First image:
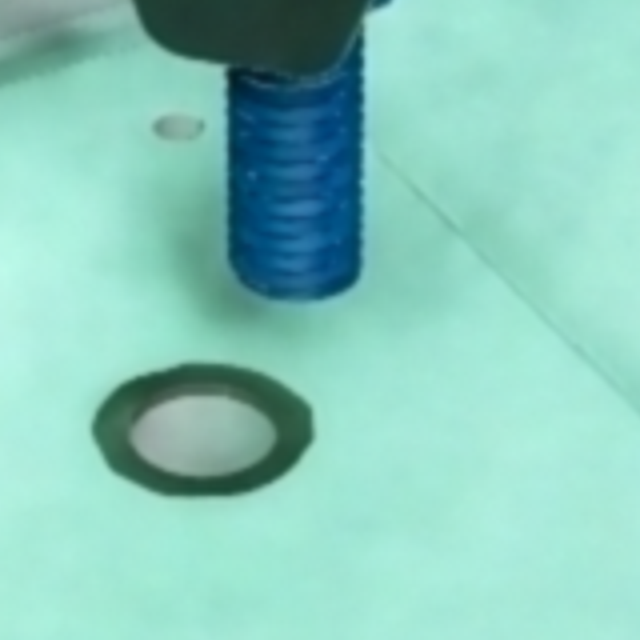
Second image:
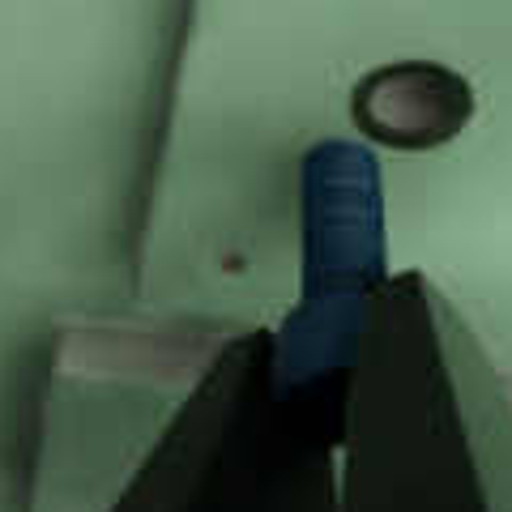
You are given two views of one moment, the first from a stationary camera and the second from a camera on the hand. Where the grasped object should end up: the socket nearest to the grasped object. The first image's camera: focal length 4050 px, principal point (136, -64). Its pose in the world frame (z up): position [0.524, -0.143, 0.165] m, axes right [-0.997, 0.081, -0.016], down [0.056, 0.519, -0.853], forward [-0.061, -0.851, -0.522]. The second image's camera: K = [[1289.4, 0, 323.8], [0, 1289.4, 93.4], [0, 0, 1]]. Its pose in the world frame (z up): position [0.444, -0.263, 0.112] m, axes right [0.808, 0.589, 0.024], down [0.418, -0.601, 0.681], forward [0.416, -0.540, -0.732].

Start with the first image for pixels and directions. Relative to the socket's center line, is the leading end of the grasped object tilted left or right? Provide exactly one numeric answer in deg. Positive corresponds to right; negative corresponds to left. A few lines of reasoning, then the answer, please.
Leading end at (295, 264)
10 mm back along its center line: (294, 122)
If it were straight, that would be at (295, 124)
The difference has a component of 0.9 px left
At about 17.35 px/mm, that's 0.9 / 17.35 = 0.1 mm
Its tail end leans asin(0.1 / 10) = 1° that way, so its leading end points right
So: +1
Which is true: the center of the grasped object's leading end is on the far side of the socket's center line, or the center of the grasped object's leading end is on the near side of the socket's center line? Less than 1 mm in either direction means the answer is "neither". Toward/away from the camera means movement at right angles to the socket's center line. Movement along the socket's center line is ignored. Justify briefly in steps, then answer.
The first image: leading end at (295, 264), socket at (203, 429)
The second image: leading end at (340, 166), socket at (411, 106)
Let g be the gap along the axis, d the offset away from the first image's camera, and s the offset to the right in the first image
s ≈ 5.4 mm
In the first image it looks 9.6 mm out along the axis: 0.78 g + 0.62 d - 0.01 s = 9.6
In the second image it looks -7.6 mm across the axis (right is positive): -0.76 d - 0.65 s = -7.6
Solving: g = 8.1 mm, d = 5.4 mm
So: Far side
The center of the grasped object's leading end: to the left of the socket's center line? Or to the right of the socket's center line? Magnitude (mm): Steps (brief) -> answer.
Leading end at (295, 264), socket at (203, 429)
Gap along the axis ≈ 8.1 mm
Pushed straight in, it lands at (294, 373)
Its miss has a component of 91.2 px right
Scale that way ≈ 16.83 px/mm
Offset = 91.2 / 16.83 = 5.4 mm
So: Right, 5.4 mm
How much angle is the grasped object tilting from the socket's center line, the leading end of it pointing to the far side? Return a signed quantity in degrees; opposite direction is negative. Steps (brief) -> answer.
If it were straight, the grasped object would be seen about 54° from end-on
It's seen about 55° from end-on
Its tail end leans 55 - 54 = 1° to the far side, so its leading end points to the near side
So: -1
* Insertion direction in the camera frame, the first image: [0.02, 0.85, 0.52]
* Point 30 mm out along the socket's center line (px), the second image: (437, 344)
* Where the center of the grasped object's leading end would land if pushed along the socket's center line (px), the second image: (338, 109)
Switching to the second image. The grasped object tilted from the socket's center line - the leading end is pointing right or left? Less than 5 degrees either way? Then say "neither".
neither
